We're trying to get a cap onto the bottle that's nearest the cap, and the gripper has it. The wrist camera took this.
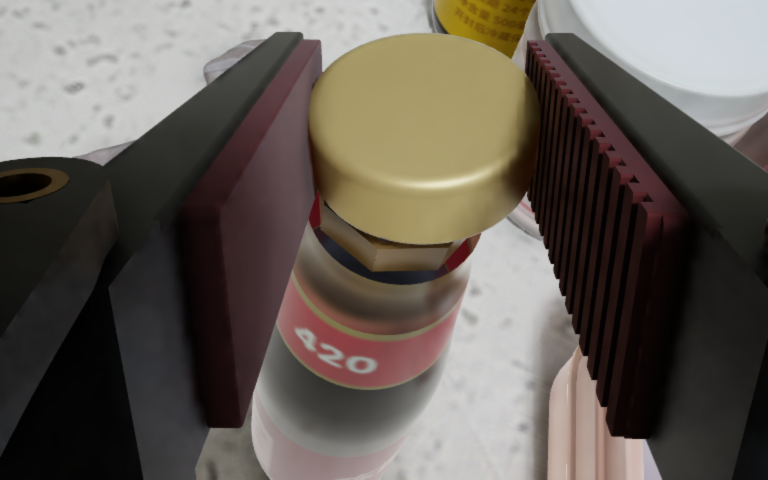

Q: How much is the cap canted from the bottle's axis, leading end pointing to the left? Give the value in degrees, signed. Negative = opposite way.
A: -12
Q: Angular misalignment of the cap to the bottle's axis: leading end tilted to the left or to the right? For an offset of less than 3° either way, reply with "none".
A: Right
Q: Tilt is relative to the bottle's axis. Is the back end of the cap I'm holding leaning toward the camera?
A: No.
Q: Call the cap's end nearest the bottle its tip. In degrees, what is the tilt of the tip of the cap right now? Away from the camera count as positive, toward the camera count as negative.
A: -9°
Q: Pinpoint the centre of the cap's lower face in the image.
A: (422, 160)
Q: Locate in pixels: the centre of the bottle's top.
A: (405, 174)
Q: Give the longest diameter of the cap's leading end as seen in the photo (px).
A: 220 px
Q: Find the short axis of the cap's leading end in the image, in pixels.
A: 157 px
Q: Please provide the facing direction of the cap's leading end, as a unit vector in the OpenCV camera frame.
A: [0.02, 0.63, 0.78]
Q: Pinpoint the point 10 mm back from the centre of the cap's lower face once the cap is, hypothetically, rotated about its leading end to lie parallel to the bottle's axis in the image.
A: (435, 122)
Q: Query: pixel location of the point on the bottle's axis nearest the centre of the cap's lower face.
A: (410, 157)
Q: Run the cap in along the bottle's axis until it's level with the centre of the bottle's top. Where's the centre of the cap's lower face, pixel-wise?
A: (416, 176)
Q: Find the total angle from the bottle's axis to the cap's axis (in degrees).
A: 15°
